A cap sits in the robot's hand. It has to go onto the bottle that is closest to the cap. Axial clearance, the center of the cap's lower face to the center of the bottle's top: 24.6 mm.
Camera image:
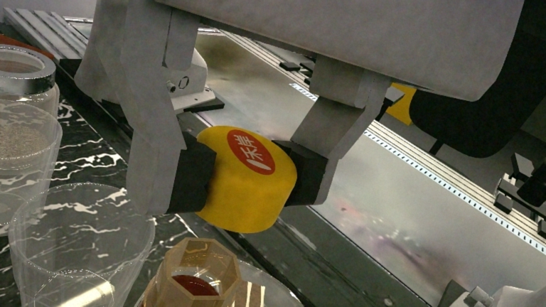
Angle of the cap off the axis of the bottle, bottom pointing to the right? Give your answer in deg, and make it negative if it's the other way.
-1
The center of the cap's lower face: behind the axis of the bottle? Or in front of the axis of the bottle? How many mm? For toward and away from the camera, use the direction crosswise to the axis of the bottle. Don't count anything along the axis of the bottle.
behind, 6 mm
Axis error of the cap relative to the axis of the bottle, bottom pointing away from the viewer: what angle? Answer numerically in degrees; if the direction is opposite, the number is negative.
-4
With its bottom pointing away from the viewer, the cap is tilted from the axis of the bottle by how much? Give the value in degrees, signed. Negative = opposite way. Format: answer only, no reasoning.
-4
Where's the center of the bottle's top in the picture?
(204, 266)
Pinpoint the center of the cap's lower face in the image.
(229, 197)
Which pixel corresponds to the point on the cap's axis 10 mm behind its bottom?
(241, 170)
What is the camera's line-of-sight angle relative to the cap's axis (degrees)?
57°
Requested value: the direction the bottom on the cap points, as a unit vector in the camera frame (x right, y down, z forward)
[-0.39, 0.82, 0.41]
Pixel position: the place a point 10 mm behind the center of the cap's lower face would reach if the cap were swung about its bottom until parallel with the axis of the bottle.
(240, 171)
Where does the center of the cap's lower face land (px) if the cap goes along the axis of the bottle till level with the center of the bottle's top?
(207, 251)
